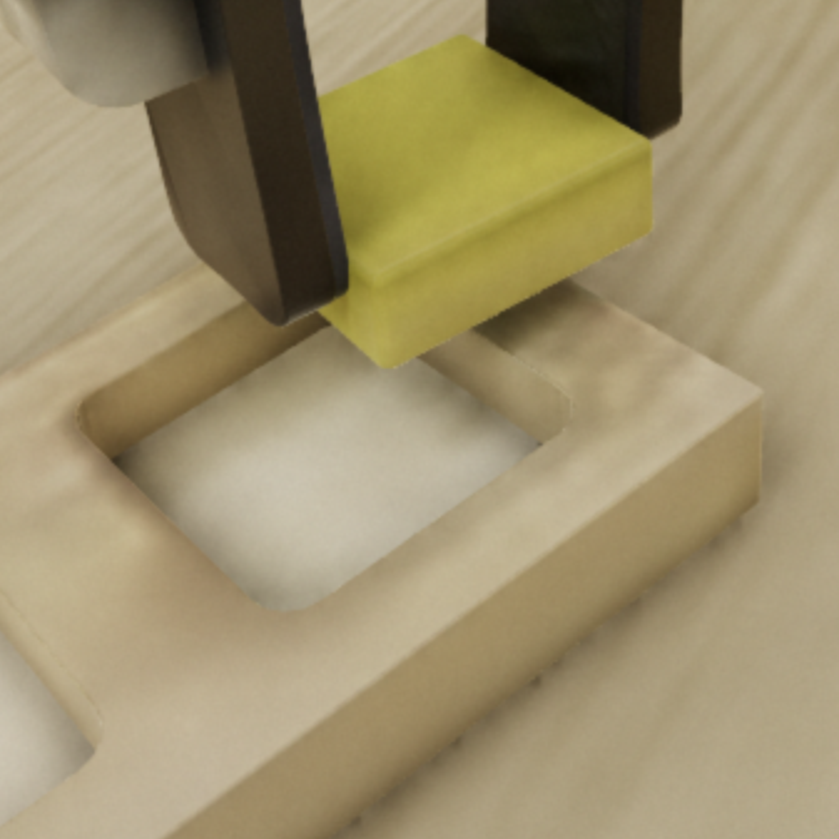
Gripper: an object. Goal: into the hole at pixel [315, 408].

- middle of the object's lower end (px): [432, 232]
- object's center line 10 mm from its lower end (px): [423, 149]
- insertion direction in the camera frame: [0.15, 0.82, 0.55]
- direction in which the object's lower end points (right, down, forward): [0.15, 0.82, 0.55]
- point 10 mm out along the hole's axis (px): [300, 326]
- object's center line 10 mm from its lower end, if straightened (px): [423, 149]
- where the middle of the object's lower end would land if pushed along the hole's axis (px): [437, 278]
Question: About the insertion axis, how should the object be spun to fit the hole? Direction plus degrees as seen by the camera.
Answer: CCW 5.8°
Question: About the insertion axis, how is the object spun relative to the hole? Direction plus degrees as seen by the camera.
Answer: CW 5.8°
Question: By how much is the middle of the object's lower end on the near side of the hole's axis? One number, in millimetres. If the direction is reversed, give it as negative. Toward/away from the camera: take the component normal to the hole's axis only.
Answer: -16.9
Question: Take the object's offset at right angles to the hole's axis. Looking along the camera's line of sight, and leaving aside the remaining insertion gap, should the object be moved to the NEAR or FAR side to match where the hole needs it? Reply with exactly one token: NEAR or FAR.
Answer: NEAR
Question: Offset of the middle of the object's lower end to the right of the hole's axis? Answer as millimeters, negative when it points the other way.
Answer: 13.5
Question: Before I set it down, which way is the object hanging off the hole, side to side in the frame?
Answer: Right
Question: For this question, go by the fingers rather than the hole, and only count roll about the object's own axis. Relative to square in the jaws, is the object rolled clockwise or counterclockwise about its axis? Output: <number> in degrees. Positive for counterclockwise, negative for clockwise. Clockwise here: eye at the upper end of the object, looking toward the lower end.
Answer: -0.1
